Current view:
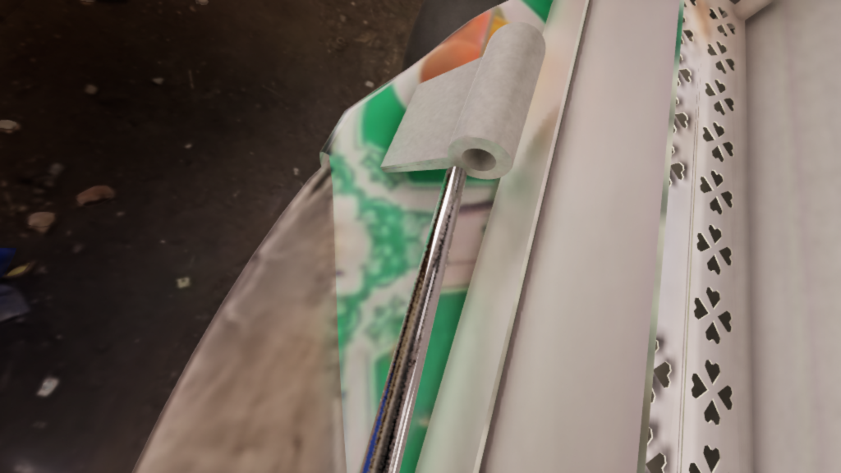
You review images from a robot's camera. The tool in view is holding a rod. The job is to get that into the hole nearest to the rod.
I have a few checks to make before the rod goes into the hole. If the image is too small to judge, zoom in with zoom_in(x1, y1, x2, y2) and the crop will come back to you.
zoom_in(400, 110, 530, 240)
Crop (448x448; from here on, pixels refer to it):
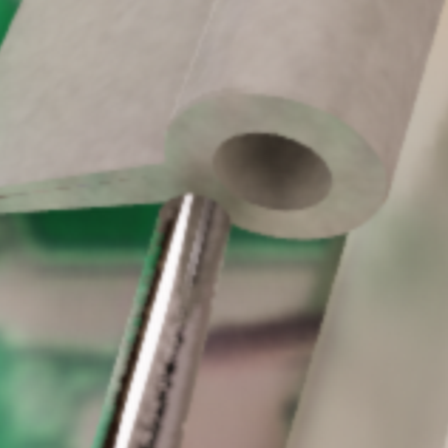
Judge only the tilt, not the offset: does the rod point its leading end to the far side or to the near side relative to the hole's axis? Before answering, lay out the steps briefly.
If it were straight, the rod would be seen about 59° from end-on
It's seen about 45° from end-on
Its back end leans 59 - 45 = 14° to the near side, so its leading end points to the far side
So: Far side
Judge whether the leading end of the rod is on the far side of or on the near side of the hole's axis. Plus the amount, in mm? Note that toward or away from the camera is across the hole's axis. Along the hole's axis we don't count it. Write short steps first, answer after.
Leading end at (194, 222), hole at (271, 173)
Gap along the axis ≈ 2.5 mm
Pushed straight in, it lands at (201, 202)
Its miss has a component of 48.6 px to the far side
Scale that way ≈ 5.88 px/mm
Offset = 48.6 / 5.88 = 8.3 mm
So: Far side, 8.3 mm
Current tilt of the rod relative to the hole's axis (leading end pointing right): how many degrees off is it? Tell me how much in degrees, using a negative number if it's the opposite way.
-4
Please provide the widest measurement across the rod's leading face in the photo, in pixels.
73 px
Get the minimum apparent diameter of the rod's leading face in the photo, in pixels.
53 px
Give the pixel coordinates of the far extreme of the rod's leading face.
(187, 247)
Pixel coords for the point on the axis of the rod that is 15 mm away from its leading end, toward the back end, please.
(165, 335)
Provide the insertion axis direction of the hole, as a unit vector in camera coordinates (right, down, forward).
[0.34, -0.90, 0.27]
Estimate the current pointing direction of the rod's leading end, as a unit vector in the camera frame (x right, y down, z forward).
[0.25, -0.83, 0.50]
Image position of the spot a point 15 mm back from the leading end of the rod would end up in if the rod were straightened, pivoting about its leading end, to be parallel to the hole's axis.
(148, 350)
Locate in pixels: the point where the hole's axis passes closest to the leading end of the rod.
(264, 195)
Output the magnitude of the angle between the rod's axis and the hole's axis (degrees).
14°
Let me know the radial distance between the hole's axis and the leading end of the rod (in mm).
10.0 mm
